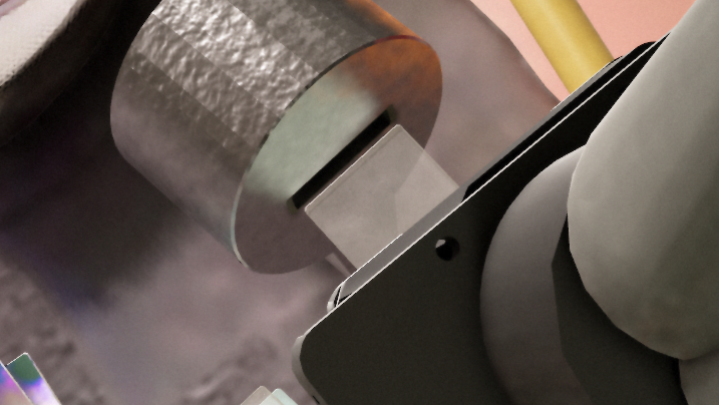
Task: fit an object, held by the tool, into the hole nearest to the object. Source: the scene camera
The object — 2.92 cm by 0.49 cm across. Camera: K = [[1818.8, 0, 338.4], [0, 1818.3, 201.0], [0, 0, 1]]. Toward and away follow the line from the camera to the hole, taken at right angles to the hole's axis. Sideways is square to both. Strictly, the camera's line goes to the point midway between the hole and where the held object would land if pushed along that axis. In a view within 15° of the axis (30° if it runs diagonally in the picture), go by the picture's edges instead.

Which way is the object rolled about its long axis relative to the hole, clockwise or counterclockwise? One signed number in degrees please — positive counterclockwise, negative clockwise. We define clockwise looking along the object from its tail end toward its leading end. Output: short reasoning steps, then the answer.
Across its leading end, its midline runs from (304, 211) to (399, 125)
Matched to the hole, that would run from (303, 208) to (400, 129)
So it's rolled about 10° counterclockwise
Final answer: 10
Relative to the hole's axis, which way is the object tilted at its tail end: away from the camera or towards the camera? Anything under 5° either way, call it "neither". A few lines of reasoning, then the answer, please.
If it were straight, the object would be seen about 62° from end-on
It's seen about 72° from end-on
Its tail end leans 72 - 62 = 10° away from the camera, so its leading end points towards the camera
Final answer: away
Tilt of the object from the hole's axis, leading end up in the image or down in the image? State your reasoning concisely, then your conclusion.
Leading end at (352, 168)
10 mm back along its center line: (381, 199)
If it were straight, that would be at (382, 193)
The difference has a component of 5.5 px down in the image
At about 4.45 px/mm, that's 5.5 / 4.45 = 1.2 mm
Its tail end leans asin(1.2 / 10) = 7° that way, so its leading end points up in the image
Final answer: up
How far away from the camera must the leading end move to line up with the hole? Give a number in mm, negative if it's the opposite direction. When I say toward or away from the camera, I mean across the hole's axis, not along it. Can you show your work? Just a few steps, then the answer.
Leading end at (352, 168), hole at (342, 159)
Gap along the axis ≈ 3.7 mm
Pushed straight in, it lands at (341, 159)
Its miss has a component of 0.7 px towards the camera
Scale that way ≈ 2.1 px/mm
Offset = 0.7 / 2.1 = 0.3 mm
Final answer: 0.3
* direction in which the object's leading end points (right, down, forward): [-0.65, -0.70, 0.31]
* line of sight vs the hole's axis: 61°
